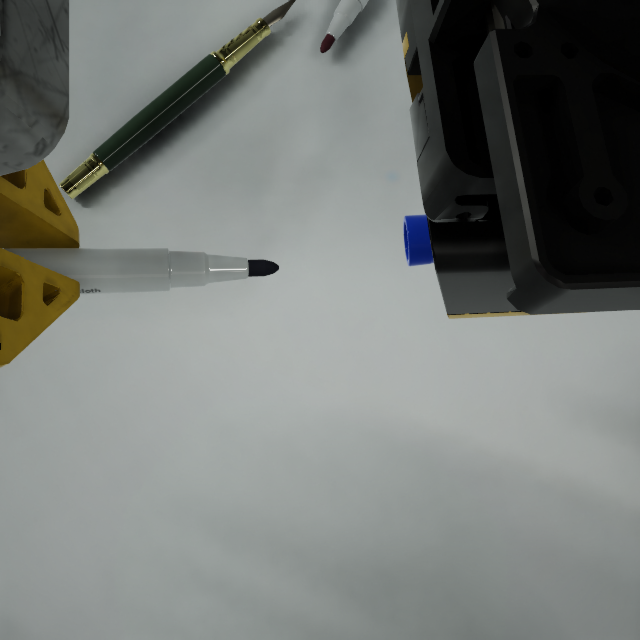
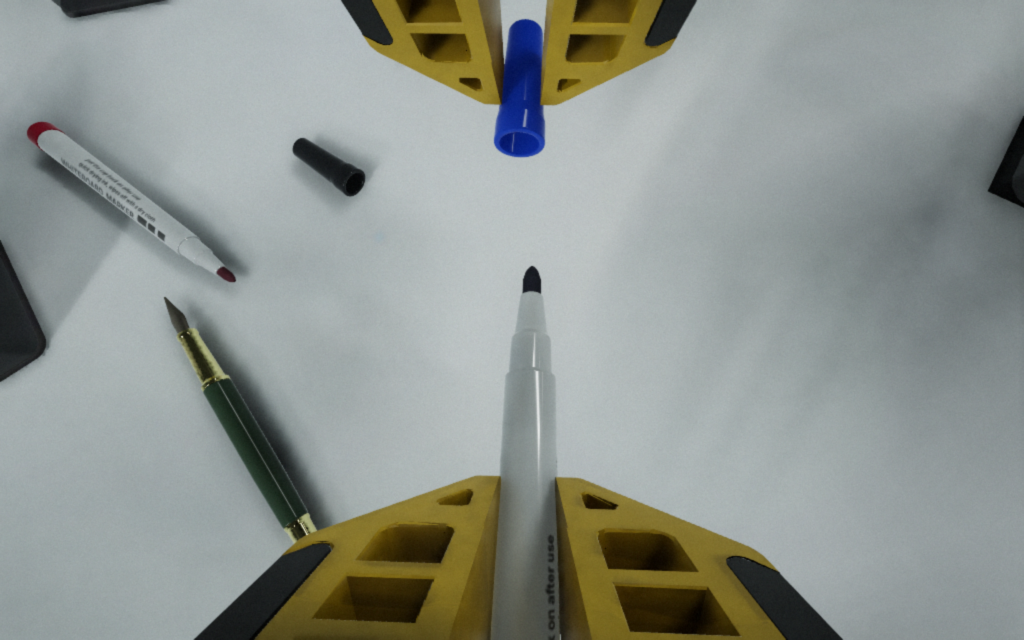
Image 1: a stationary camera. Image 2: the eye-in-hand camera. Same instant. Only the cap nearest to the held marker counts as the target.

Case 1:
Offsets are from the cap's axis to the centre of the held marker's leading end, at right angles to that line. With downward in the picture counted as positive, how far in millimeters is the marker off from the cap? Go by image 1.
+3.8 mm
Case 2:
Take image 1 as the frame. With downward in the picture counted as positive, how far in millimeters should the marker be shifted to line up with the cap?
-3.8 mm
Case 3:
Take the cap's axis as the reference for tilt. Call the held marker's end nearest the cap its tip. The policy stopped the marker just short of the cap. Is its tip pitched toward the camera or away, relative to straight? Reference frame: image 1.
Its tip is pitched away from the camera.
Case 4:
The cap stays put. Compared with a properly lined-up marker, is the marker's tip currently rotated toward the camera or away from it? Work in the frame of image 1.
The tip is rotated 15° away from the camera.
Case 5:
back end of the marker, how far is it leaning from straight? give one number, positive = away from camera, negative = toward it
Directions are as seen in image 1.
-15°
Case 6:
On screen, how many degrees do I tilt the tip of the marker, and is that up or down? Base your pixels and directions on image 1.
4°, up
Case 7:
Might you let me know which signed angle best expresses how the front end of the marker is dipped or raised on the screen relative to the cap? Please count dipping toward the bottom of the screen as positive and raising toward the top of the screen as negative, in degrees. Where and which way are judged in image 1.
+4°
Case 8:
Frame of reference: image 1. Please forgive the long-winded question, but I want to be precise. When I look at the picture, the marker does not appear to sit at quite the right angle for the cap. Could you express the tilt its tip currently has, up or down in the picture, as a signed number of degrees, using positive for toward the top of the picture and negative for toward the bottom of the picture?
-4°
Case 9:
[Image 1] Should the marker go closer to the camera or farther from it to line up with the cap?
Farther
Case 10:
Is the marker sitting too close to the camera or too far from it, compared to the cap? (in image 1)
Too close
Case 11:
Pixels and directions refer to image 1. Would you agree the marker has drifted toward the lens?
Yes
